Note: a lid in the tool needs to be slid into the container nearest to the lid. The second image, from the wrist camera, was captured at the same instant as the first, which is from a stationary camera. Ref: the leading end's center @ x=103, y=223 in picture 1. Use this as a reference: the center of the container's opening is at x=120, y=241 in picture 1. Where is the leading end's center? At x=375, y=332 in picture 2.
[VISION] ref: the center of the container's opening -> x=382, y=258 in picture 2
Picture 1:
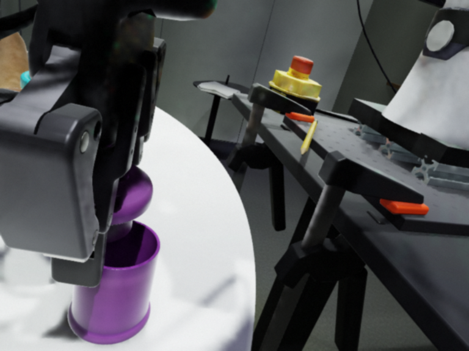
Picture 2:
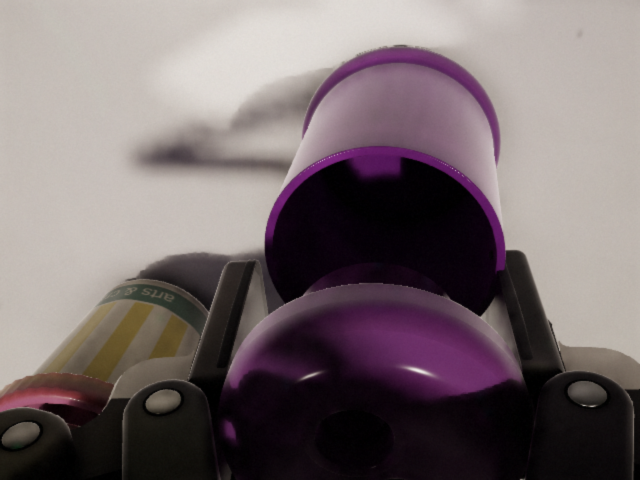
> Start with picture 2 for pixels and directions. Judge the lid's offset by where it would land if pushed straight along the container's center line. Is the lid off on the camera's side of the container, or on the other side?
the other side
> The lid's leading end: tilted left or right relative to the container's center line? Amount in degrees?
Left, 4.3 deg
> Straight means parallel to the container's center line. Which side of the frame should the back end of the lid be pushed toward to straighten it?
Left
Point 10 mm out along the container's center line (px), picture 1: x=122, y=226
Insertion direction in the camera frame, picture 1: [-0.25, 0.87, 0.42]
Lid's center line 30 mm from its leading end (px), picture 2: x=372, y=466
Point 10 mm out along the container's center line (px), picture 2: x=377, y=289
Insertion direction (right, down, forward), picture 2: [0.15, -0.50, 0.85]
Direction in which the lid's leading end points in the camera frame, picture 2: [0.08, -0.52, 0.85]
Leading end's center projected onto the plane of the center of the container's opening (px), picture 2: x=379, y=304
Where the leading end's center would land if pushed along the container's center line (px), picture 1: x=101, y=237
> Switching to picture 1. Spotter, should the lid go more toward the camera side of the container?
Yes
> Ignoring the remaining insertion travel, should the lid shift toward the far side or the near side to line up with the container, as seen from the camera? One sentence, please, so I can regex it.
It should shift toward the near side.
